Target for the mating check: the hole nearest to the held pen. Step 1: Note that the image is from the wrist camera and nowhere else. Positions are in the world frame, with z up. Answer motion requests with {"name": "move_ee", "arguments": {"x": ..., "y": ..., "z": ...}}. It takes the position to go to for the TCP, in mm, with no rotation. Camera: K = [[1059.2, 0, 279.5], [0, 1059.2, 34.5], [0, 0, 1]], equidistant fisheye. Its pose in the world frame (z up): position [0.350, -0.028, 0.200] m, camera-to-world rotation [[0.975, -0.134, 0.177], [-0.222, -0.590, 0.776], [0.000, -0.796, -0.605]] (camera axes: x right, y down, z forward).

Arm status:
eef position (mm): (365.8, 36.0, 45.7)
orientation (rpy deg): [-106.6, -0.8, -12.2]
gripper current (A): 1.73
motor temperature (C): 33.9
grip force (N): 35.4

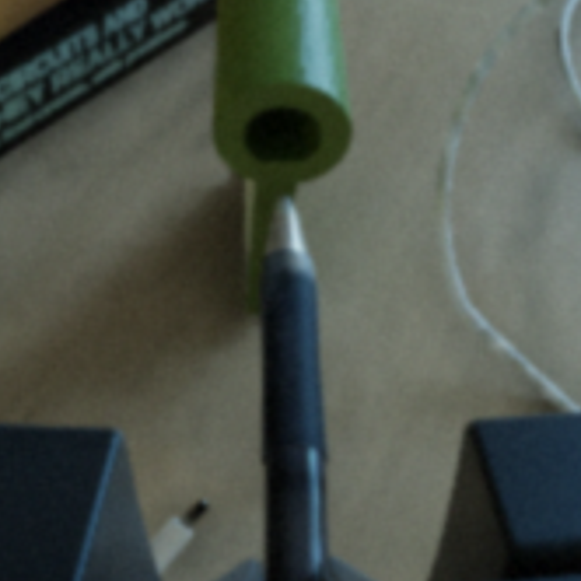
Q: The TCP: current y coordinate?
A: 36.0
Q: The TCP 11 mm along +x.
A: {"name": "move_ee", "arguments": {"x": 376.8, "y": 36.0, "z": 45.7}}
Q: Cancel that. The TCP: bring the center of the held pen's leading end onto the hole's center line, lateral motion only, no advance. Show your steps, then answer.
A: Now at (365.8, 36.0, 45.7)
Move by (-0.1, 0.0, 9.9)
x: 365.8 - 0.1 = 365.7
y: 36.0 + 0.0 = 36.0
z: 45.7 + 9.9 = 55.6
=> {"name": "move_ee", "arguments": {"x": 365.7, "y": 36.0, "z": 55.6}}
